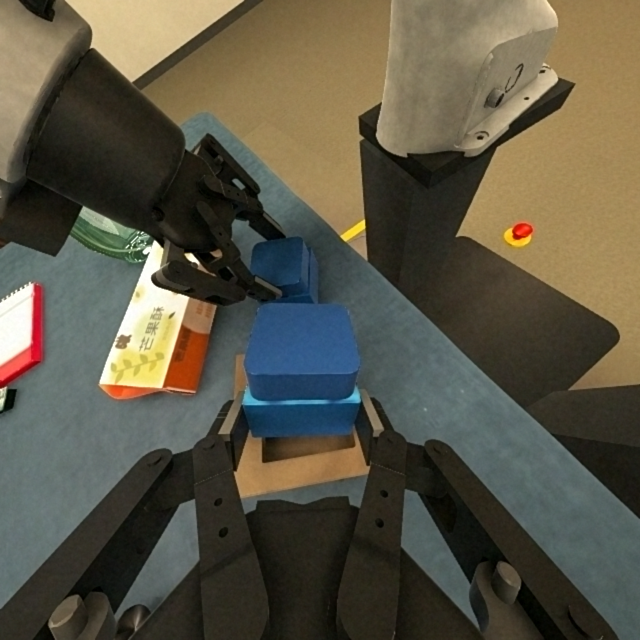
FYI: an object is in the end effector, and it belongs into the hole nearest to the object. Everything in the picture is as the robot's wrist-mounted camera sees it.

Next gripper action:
Swing the object's rear end 16° down in the image, pivoting on its leading end. Roll it 6° counterclockwise, as seen from its rear end. Shift the object 2 mm right and 7 mm down in the image. Then slide it straight in.
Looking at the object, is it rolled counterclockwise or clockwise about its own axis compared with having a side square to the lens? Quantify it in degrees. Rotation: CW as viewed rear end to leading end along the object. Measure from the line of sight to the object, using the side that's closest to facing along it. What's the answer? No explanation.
0°
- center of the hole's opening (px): (304,406)
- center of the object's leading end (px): (302,392)
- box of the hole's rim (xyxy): [261, 361, 356, 463]
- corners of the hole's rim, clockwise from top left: (261,371), (338,361), (356,447), (261,463)
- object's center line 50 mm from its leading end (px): (303,343)
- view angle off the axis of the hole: 14°
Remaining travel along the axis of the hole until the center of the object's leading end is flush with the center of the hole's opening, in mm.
Can't tell exactly when looking along the axis: probably 5 to 25 mm. A look from the side would settle it.
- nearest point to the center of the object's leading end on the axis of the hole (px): (304,401)
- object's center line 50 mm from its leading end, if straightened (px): (300,364)
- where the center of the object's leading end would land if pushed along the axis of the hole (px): (303,397)
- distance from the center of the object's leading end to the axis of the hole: 7 mm
